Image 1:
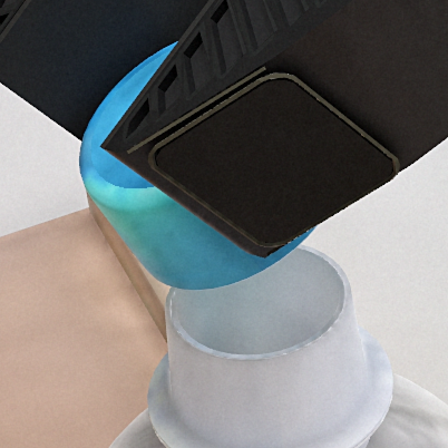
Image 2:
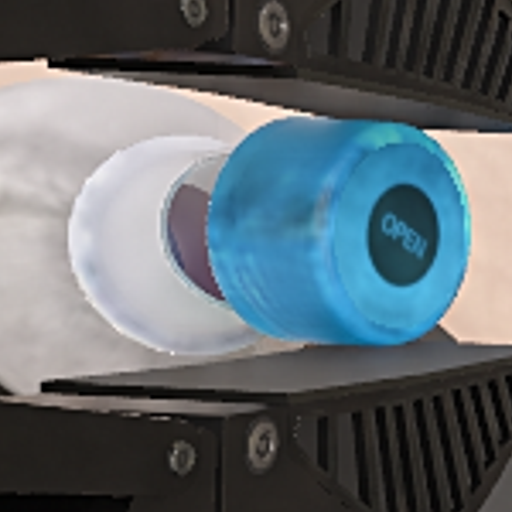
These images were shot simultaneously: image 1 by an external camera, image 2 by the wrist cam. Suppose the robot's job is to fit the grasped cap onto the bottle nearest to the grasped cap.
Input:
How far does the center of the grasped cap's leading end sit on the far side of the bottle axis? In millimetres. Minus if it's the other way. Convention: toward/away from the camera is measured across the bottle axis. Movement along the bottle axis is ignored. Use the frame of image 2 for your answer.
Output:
-1.3

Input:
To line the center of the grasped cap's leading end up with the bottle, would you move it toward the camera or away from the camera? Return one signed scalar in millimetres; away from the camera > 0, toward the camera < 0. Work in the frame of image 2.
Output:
+1.3
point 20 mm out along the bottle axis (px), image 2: (319,213)
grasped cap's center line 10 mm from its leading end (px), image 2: (360,232)
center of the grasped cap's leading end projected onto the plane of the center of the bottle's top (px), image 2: (243,243)
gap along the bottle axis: 15.9 mm
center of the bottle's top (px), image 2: (248,232)
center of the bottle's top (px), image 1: (257,299)
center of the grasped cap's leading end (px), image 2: (298,229)

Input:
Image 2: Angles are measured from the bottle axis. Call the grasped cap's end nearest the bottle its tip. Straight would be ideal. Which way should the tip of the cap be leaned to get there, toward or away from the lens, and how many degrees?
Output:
Away from the lens, 18°

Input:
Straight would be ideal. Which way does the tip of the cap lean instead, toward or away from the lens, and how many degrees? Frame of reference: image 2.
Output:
Toward the lens, 18°

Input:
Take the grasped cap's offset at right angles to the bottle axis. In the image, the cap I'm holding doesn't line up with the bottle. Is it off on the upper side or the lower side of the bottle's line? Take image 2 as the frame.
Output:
lower

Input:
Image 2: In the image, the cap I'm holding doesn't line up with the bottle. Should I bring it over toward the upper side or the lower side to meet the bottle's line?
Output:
upper
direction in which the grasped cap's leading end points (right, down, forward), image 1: [0.45, 0.64, 0.62]
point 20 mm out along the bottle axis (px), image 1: (241,182)
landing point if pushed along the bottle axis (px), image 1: (255,290)
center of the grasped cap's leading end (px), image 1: (242,197)

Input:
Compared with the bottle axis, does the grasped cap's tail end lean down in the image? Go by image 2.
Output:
yes
